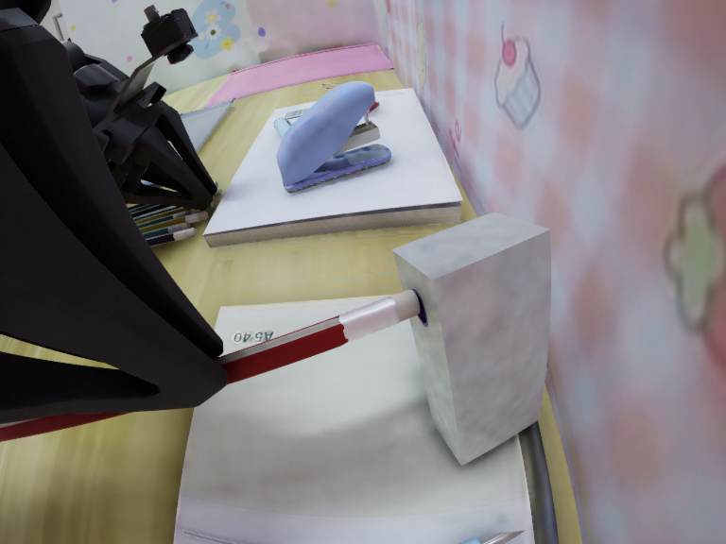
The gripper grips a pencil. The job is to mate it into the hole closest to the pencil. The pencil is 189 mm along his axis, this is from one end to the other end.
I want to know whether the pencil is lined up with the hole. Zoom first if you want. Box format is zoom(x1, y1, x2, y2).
zoom(290, 230, 470, 410)
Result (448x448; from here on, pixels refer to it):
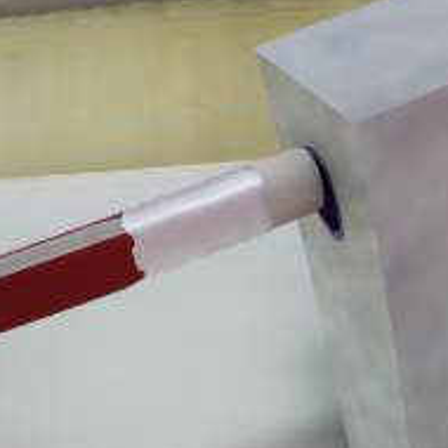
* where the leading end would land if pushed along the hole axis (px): (317, 172)
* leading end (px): (312, 174)
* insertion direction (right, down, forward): [0.92, -0.35, 0.16]
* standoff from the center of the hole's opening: 1 mm
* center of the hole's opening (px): (319, 190)
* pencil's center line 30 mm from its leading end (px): (19, 283)
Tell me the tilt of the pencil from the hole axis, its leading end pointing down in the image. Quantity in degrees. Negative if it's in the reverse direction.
+1
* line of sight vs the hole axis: 74°
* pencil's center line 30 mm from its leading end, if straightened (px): (22, 289)
